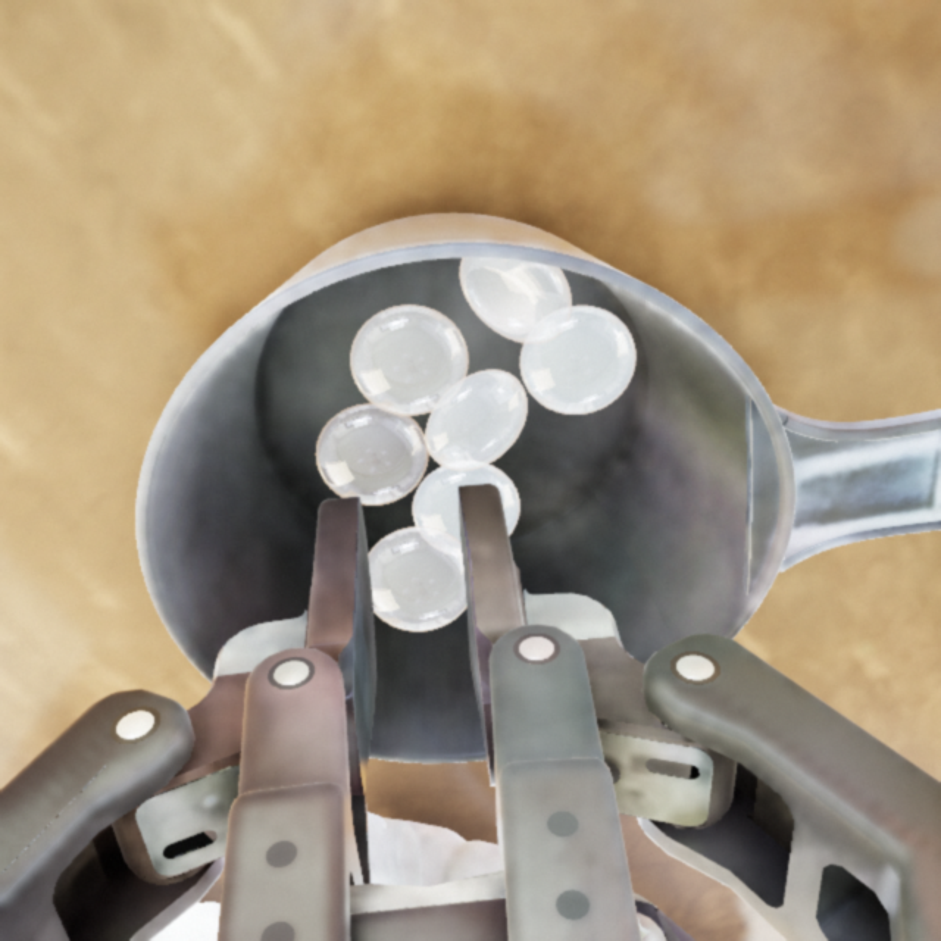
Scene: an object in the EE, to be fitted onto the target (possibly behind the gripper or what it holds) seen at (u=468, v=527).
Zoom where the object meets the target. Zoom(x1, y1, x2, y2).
zoom(250, 410, 500, 660)
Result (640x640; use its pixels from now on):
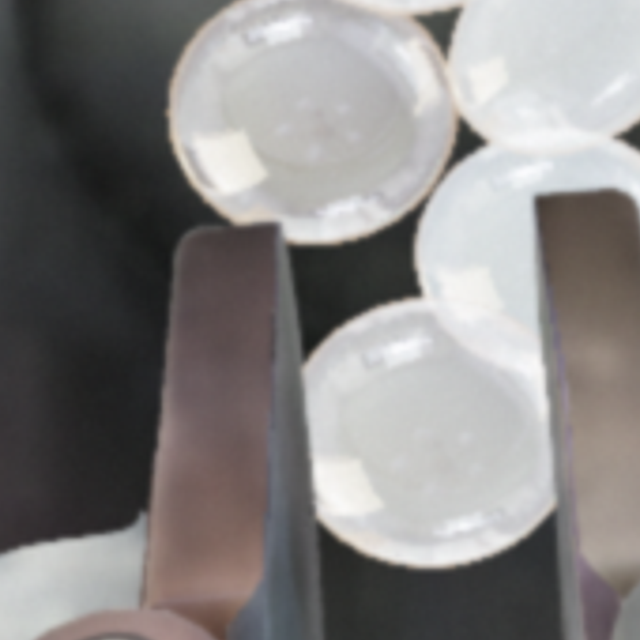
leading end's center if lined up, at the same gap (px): [566, 356]
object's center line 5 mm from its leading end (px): [433, 446]
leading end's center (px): [431, 406]
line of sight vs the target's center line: 36 degrees
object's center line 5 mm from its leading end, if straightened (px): [434, 454]

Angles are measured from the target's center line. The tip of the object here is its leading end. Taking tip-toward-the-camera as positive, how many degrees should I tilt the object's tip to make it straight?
7 degrees

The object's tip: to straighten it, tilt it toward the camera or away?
Toward, by 7°.
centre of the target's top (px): [559, 299]
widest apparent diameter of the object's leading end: 272 px
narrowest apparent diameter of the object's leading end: 234 px
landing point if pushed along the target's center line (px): [428, 348]
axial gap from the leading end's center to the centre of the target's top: 6.5 mm
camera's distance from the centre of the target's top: 18.8 cm

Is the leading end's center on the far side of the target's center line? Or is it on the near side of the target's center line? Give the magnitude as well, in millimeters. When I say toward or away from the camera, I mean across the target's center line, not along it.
3.2 mm to the far side

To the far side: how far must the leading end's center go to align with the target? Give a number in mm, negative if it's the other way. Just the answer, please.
-3.2
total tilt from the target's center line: 7 degrees
